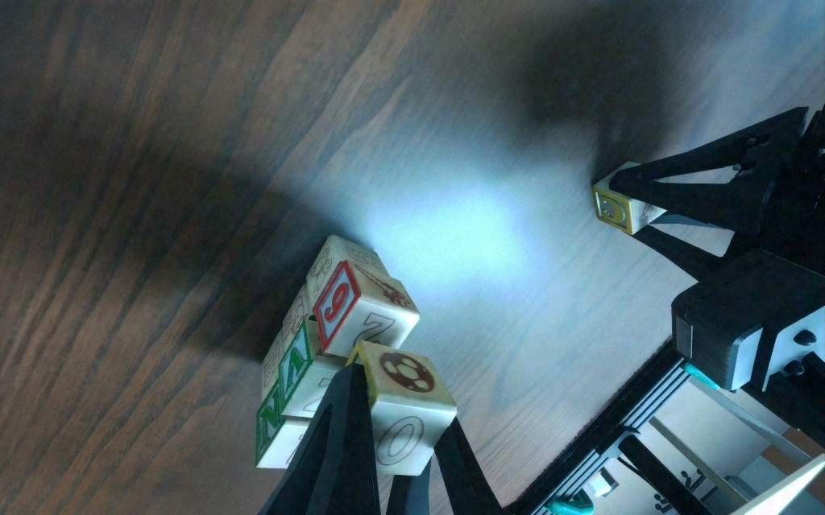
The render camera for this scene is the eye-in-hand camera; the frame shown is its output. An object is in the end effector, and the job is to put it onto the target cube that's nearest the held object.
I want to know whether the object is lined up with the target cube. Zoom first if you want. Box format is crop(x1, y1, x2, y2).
crop(230, 230, 500, 500)
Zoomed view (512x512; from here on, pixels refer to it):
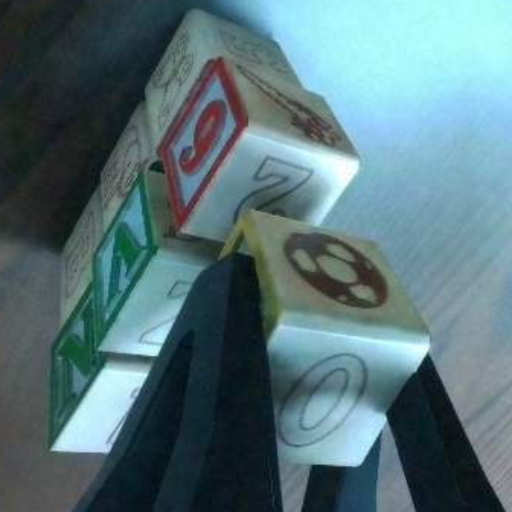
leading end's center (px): [280, 281]
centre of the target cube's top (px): [273, 198]
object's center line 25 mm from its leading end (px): [314, 376]
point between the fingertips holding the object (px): [305, 284]
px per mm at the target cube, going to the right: 4.8
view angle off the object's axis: 42.3°
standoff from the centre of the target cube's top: 11.2 mm
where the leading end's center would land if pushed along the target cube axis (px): [266, 243]

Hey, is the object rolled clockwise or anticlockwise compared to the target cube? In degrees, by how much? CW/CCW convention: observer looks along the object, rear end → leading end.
anticlockwise, 3.7°

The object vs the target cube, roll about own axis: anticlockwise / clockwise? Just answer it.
anticlockwise

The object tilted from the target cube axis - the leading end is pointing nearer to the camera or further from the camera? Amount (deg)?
further, 7.3°

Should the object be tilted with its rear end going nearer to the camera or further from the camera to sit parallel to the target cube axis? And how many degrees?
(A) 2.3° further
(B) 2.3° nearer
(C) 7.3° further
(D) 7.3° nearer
C

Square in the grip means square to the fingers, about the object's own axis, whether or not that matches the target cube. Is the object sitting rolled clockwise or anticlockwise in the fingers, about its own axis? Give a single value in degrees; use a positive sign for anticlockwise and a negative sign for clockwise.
4.4

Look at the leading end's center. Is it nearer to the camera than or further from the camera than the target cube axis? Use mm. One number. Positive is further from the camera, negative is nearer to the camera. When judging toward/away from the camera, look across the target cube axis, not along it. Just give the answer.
11.6
